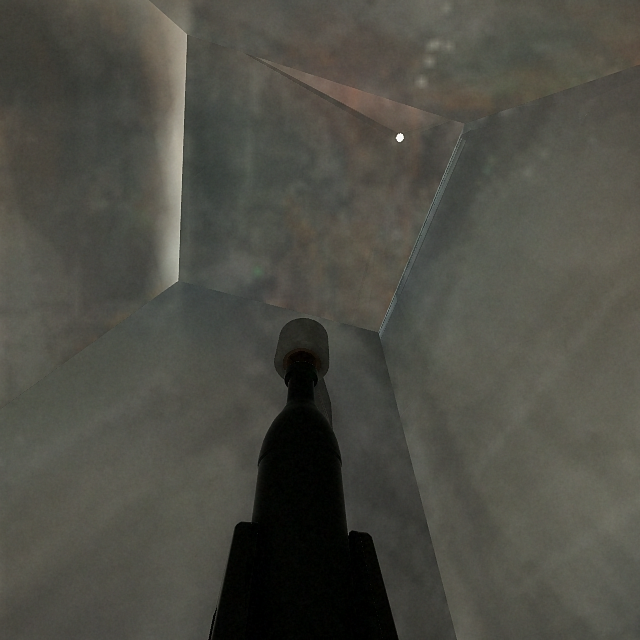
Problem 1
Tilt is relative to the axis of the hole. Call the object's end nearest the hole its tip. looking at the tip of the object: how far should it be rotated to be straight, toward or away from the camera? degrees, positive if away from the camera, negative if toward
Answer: +6°
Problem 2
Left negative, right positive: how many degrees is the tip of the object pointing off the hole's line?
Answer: -3°
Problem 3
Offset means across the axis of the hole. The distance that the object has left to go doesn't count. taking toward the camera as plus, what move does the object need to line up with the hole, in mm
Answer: -6.5 mm
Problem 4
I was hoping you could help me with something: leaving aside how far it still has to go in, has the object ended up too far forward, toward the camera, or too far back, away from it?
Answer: forward
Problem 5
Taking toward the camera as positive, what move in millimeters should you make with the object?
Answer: -6.5 mm
